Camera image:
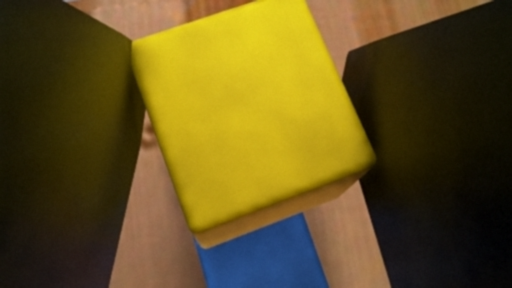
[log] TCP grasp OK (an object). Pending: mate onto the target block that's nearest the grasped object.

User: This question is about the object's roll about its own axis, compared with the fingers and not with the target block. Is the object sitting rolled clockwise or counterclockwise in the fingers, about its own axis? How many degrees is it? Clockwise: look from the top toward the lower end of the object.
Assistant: Counterclockwise, 20.5°
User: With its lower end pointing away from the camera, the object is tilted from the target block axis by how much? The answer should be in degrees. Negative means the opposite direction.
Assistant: 5.4
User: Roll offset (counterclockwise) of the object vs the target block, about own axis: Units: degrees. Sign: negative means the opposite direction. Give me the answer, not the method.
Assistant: 3.9
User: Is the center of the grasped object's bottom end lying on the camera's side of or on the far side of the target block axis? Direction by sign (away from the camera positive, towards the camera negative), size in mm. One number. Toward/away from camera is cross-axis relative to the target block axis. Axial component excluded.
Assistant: 0
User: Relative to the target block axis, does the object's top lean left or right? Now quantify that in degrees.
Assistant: Left, 0.1°
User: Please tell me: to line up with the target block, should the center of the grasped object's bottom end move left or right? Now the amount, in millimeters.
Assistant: 0 mm
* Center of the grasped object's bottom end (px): x=244, y=150
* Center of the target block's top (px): x=239, y=193
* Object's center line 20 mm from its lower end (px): x=247, y=122
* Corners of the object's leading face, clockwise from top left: x=149, y=106, x=282, y=60, x=342, y=197, x=201, y=251
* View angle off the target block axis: 15.5°
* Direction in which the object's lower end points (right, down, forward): [-0.04, 0.26, 0.96]
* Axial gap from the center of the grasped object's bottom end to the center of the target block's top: 33 mm
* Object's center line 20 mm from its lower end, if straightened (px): x=248, y=112
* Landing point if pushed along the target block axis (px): x=240, y=192
